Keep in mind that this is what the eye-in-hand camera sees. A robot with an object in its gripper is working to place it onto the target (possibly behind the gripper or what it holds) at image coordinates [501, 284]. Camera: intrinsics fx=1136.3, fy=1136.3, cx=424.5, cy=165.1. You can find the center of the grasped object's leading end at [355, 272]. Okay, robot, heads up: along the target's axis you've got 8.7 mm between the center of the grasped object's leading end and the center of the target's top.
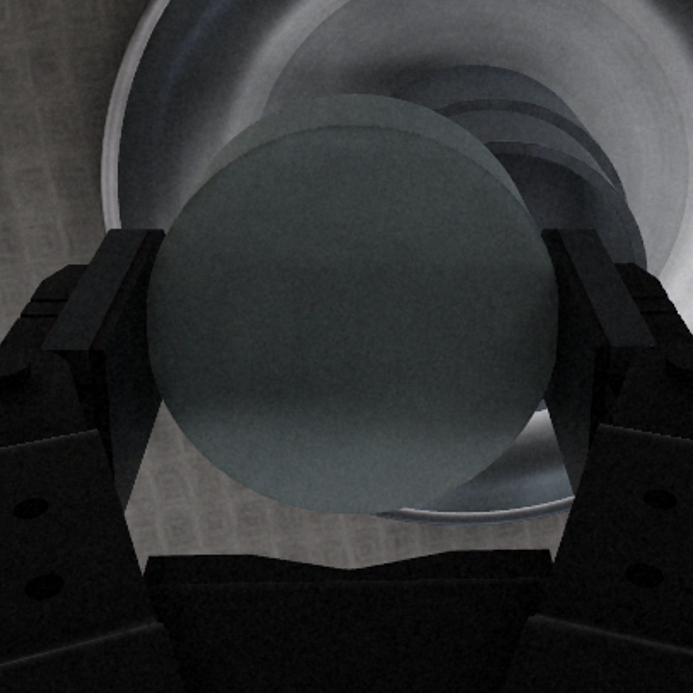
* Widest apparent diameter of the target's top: 298 px
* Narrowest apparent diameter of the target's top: 271 px
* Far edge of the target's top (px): [517, 417]
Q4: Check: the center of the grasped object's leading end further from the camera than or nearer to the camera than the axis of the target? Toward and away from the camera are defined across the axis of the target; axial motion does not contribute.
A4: Nearer
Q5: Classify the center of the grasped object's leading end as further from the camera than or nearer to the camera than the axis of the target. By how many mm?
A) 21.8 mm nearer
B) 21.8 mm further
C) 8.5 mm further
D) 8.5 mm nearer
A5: D
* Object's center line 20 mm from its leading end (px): [354, 324]
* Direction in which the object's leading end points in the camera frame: [-0.05, -0.24, 0.97]
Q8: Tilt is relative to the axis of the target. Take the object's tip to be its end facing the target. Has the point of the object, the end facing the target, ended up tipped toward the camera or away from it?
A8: Away from it
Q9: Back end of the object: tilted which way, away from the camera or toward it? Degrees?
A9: Toward the camera, 2°
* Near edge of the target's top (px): [483, 141]
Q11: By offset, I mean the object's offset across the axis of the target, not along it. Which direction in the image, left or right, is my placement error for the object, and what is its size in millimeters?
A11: Left, 20.9 mm
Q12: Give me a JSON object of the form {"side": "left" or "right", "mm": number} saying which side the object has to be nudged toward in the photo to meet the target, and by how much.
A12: {"side": "right", "mm": 20.9}
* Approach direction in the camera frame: [-0.05, -0.27, 0.96]
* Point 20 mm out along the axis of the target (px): [517, 339]
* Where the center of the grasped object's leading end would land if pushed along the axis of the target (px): [356, 251]
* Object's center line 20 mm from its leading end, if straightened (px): [353, 329]
